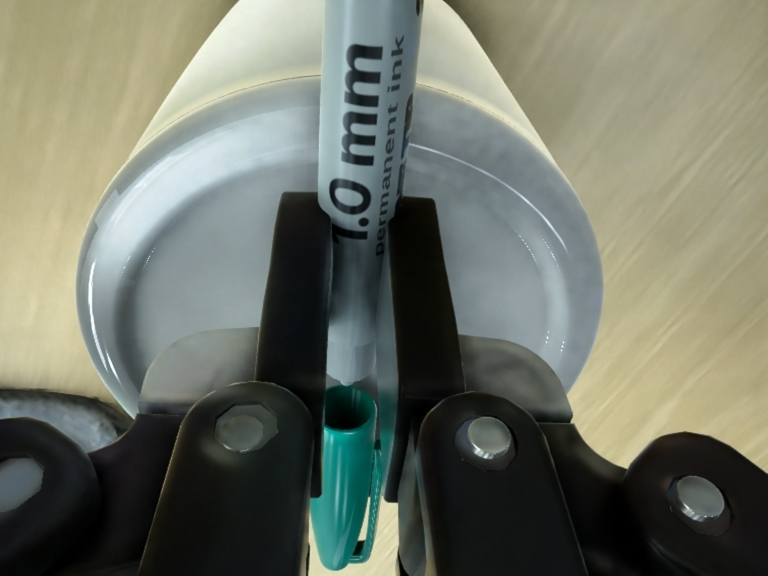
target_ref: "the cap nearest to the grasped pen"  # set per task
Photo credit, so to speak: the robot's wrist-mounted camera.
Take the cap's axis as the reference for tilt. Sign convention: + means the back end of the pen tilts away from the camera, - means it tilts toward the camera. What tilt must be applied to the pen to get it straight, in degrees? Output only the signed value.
+9
